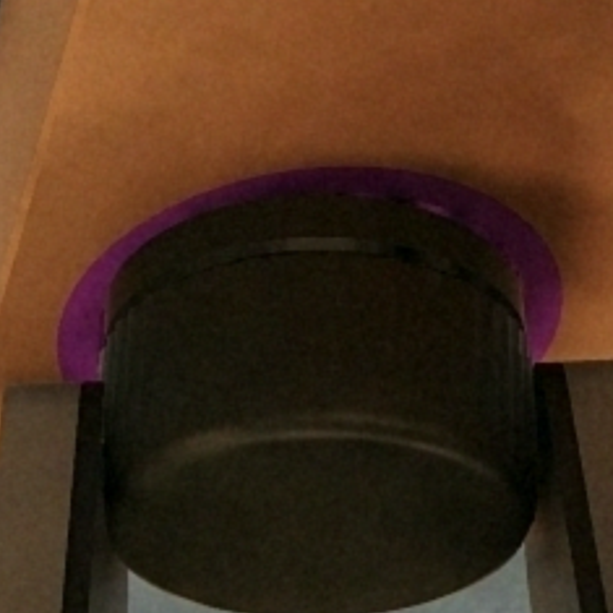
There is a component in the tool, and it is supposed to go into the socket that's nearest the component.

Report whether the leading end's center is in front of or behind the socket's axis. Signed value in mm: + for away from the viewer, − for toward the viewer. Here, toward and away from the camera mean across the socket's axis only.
-5.7

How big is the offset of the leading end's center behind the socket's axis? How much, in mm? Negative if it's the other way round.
-5.7

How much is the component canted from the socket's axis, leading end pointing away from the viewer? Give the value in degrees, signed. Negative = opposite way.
-4

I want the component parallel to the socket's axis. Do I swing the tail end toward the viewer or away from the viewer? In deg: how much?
4° toward

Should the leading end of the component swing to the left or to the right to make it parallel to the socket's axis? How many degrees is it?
7° left
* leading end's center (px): x=315, y=309
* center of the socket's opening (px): x=312, y=333
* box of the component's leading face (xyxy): [105, 189, 521, 413]
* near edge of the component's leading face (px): x=295, y=189
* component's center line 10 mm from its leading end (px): x=316, y=436
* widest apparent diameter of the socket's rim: 434 px
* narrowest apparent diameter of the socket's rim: 258 px
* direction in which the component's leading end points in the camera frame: [-0.02, -0.79, 0.62]
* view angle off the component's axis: 58°
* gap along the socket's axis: 2.1 mm
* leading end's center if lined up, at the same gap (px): x=316, y=357
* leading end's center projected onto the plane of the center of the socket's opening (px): x=311, y=285
